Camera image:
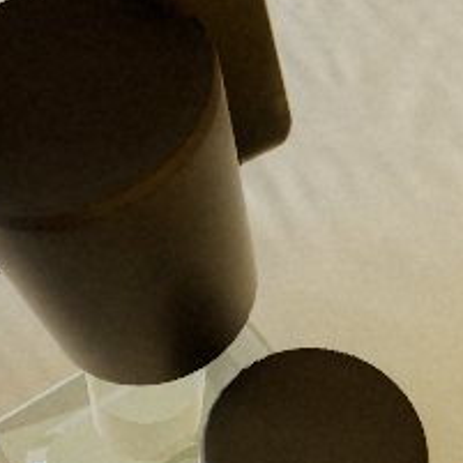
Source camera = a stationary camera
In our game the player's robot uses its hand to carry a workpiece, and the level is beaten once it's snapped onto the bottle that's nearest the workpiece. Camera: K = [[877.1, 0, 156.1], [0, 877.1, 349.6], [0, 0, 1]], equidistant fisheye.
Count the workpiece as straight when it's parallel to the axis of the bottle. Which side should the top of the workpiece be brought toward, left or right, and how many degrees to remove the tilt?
Right, 10°
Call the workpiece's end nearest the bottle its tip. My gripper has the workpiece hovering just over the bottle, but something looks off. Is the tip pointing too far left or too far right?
Too far right.
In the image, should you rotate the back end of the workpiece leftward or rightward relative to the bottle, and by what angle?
Rightward, 10°
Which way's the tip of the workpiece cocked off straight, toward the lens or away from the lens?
Away
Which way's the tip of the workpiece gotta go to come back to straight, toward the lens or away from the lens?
Toward
